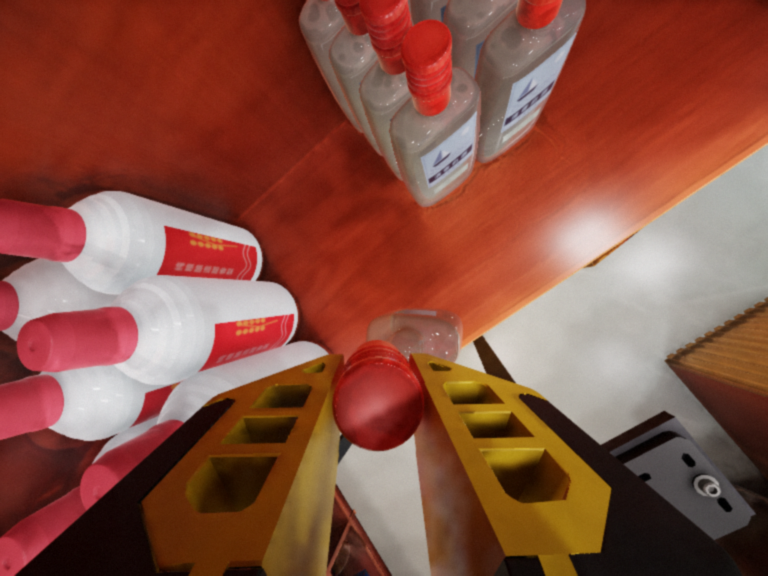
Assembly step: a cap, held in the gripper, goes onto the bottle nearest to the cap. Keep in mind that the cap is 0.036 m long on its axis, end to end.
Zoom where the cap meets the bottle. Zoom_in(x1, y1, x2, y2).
zoom_in(270, 260, 470, 460)
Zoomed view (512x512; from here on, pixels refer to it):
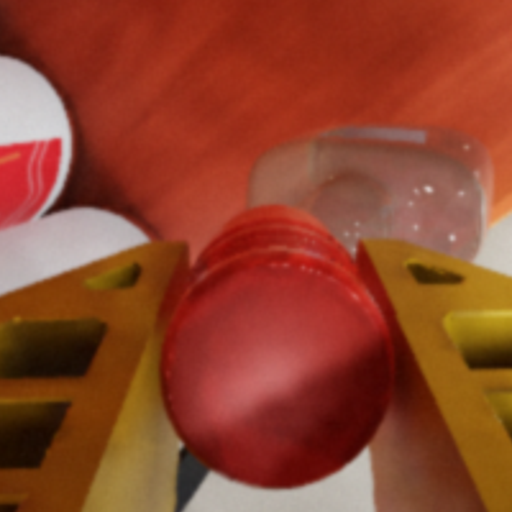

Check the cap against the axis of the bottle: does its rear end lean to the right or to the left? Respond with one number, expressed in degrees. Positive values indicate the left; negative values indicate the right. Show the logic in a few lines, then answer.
Leading end at (273,277)
30 mm back along its center line: (276,350)
If it were straight, that would be at (198,350)
The difference has a component of 75.2 px to the right
At about 9.33 px/mm, that's 75.2 / 9.33 = 8.1 mm
Its rear end leans asin(8.1 / 30) = 16° that way, so its leading end points to the left
So: -16

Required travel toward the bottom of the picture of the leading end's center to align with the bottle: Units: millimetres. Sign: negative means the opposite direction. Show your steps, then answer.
Leading end at (273,277), bottle at (326,244)
Gap along the axis ≈ 30.9 mm
Pushed straight on, it lands at (317,234)
Its miss has a component of 9.8 px toward the top of the picture
Scale that way ≈ 5.48 px/mm
Offset = 9.8 / 5.48 = 1.8 mm
So: 1.8
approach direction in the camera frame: [0.24, 0.02, 0.97]
